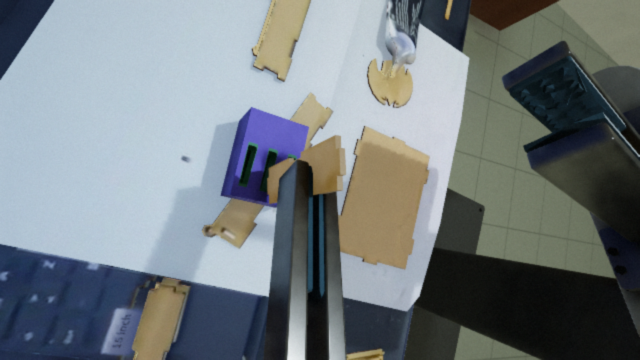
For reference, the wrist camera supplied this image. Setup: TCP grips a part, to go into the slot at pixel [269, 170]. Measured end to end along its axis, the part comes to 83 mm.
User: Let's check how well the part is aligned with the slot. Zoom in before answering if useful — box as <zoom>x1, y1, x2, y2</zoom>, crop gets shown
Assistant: <zoom>220, 110, 340, 230</zoom>
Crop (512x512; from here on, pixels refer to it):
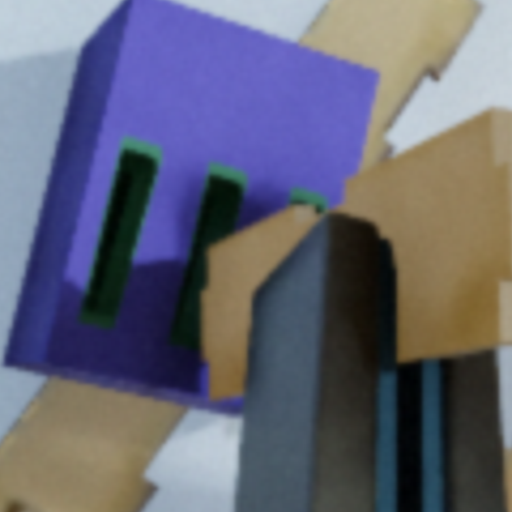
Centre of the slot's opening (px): (209, 256)
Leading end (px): (210, 325)
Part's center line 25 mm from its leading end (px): (276, 303)
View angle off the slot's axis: 17.1°
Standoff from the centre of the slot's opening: 2.7 mm
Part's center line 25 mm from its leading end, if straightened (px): (268, 317)
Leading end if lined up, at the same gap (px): (214, 255)
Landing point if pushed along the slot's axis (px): (205, 326)

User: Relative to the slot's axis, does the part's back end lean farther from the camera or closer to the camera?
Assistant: Farther

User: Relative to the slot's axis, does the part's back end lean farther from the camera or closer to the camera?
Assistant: Farther

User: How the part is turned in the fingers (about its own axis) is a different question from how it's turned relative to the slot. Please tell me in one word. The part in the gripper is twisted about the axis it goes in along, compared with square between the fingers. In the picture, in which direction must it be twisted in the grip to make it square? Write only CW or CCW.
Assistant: CW

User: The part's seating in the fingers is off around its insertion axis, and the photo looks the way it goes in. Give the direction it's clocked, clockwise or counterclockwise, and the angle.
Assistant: counterclockwise, 11.8°

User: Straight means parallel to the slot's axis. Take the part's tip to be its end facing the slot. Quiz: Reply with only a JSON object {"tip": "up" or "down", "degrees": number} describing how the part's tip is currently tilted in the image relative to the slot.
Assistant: {"tip": "down", "degrees": 3.5}

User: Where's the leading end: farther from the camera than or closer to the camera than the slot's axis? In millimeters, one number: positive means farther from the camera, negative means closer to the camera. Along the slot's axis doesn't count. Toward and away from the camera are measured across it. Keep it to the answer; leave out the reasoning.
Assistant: -2.8

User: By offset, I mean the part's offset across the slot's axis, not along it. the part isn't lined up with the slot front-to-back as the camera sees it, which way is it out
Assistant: forward, toward the camera
